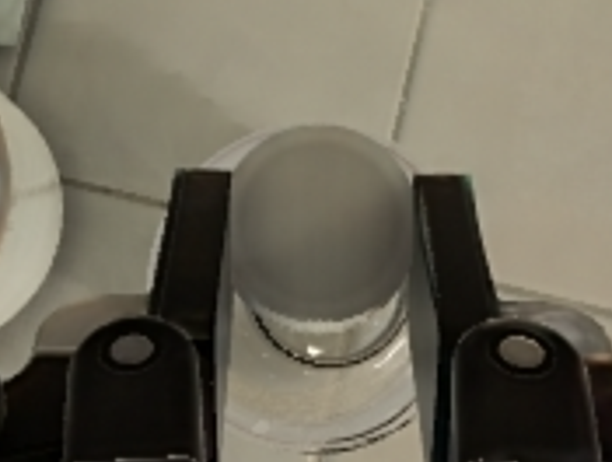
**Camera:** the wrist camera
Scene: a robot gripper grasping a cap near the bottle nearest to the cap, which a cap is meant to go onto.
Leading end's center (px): [316, 236]
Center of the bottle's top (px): [332, 284]
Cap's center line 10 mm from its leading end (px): [318, 224]
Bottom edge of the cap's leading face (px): [316, 334]
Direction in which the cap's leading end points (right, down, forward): [-0.03, 0.17, 0.99]
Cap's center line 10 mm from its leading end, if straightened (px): [320, 232]
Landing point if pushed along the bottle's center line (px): [306, 243]
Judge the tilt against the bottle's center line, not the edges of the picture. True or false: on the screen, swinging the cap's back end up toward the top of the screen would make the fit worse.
True
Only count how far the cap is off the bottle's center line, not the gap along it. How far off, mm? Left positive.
4 mm
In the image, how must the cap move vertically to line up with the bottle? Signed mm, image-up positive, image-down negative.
-6 mm
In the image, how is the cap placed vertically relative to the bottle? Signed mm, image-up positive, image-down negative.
+6 mm
